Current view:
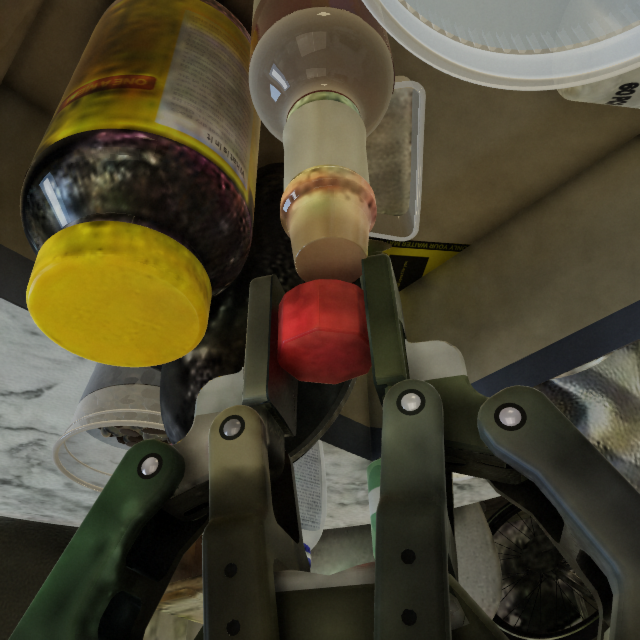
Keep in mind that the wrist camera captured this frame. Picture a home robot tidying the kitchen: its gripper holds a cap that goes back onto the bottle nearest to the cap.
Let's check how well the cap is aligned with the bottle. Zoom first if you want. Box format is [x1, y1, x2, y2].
[240, 210, 430, 400]
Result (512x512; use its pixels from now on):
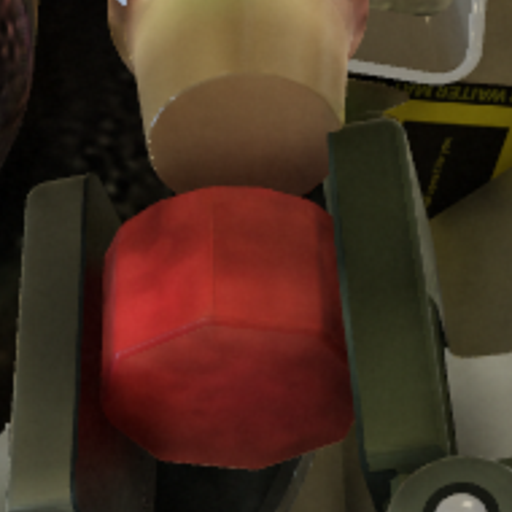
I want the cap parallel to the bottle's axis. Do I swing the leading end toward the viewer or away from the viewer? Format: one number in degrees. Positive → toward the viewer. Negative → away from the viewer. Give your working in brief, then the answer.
If it were straight, the cap would be seen about 50° from end-on
It's seen about 53° from end-on
Its back end leans 53 - 50 = 3° away from the viewer, so its leading end points toward the viewer
Final answer: -3
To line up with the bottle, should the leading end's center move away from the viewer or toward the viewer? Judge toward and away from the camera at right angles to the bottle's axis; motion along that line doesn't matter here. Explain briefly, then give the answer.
Leading end at (231, 270), bottle at (244, 145)
Gap along the axis ≈ 7.0 mm
Pushed straight on, it lands at (229, 215)
Its miss has a component of 68.5 px away from the viewer
Scale that way ≈ 7.31 px/mm
Offset = 68.5 / 7.31 = 9.4 mm
Final answer: Toward
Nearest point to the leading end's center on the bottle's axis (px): (248, 201)
